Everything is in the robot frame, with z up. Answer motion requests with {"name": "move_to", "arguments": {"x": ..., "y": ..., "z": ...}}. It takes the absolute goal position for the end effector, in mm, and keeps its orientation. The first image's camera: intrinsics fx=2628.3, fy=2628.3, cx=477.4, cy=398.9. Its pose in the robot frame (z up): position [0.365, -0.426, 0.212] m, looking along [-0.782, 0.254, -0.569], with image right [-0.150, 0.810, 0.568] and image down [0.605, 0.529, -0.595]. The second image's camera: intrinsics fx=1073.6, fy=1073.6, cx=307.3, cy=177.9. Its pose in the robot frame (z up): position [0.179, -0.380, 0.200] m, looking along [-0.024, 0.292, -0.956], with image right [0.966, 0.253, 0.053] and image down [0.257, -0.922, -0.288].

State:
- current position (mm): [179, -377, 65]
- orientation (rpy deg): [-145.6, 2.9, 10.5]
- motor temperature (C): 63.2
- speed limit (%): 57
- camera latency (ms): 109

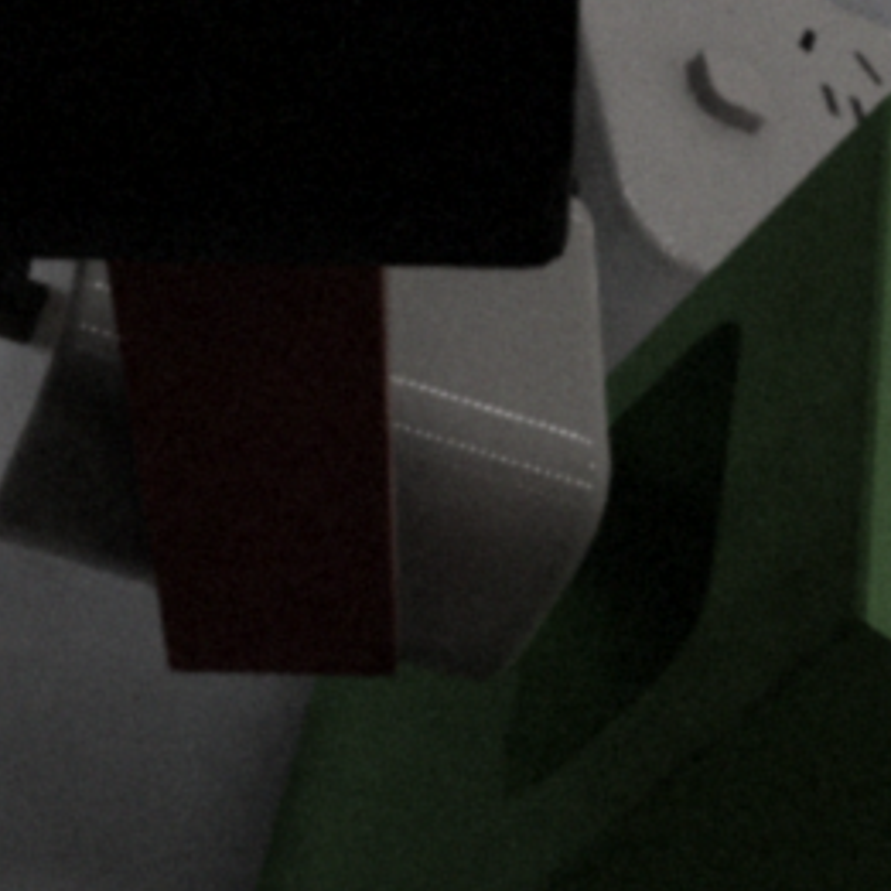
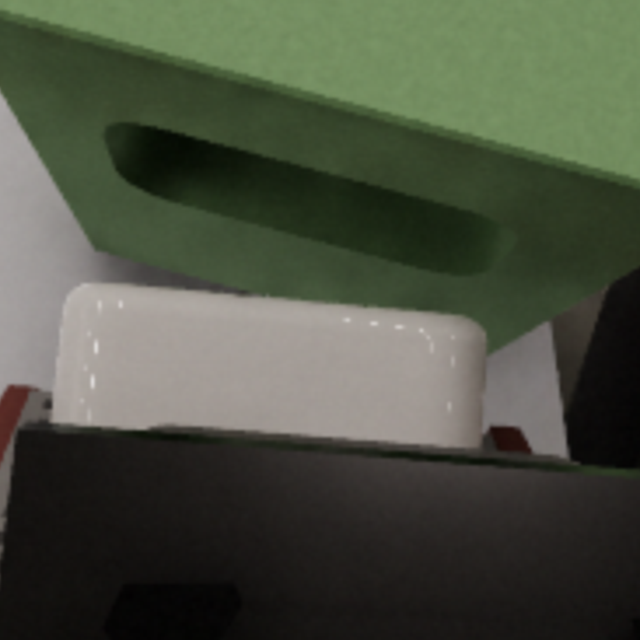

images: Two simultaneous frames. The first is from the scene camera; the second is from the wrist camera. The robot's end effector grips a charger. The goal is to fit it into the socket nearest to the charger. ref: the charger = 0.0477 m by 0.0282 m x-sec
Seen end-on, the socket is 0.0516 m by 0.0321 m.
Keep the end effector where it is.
{"name": "move_to", "arguments": {"x": 179, "y": -377, "z": 65}}
